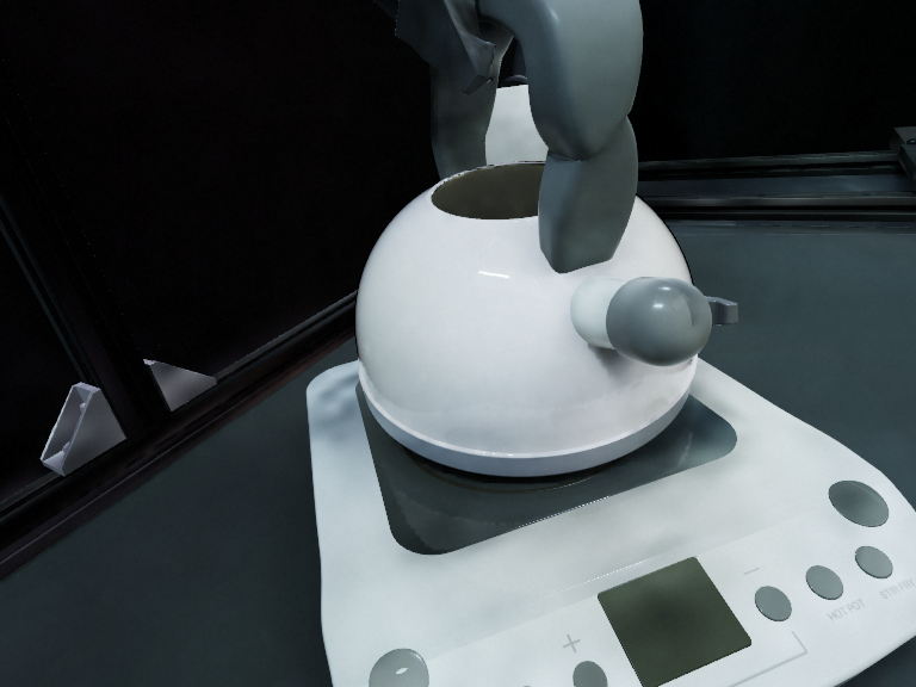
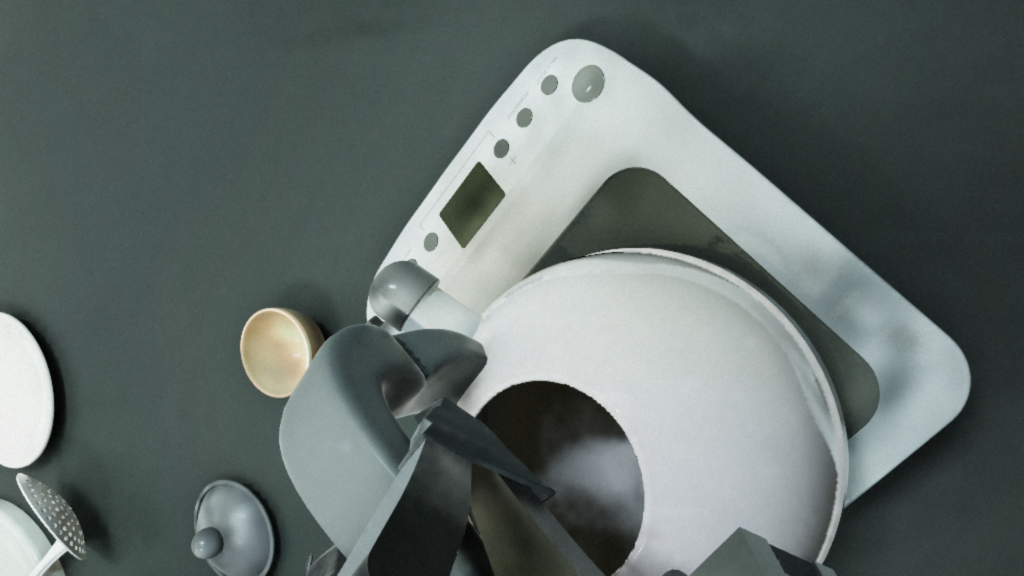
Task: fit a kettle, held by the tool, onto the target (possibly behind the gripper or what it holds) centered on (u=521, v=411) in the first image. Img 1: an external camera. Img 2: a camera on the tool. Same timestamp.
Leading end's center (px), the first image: x=520, y=354
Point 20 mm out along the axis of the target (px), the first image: x=516, y=364
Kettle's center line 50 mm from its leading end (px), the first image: x=514, y=236
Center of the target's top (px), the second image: x=628, y=369
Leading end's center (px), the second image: x=642, y=438
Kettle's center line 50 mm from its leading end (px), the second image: x=575, y=470
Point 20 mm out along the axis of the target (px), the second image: x=610, y=381
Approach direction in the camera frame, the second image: [0.44, -0.10, 0.89]
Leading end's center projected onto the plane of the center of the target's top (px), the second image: x=652, y=429
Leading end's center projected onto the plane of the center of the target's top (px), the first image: x=523, y=380
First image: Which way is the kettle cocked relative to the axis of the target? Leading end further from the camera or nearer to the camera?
Further
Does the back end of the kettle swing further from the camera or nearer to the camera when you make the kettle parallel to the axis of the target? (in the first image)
Further
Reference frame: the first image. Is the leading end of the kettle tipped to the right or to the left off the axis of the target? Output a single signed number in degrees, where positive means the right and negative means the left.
-2
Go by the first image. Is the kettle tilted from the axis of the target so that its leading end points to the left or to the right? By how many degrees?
Left, 2°
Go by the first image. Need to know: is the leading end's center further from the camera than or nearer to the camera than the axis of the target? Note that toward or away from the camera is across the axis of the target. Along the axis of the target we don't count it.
Further
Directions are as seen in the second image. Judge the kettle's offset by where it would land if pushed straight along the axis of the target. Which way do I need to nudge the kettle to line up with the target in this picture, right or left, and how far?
Left, 8.9 mm
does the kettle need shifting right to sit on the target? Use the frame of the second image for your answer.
no
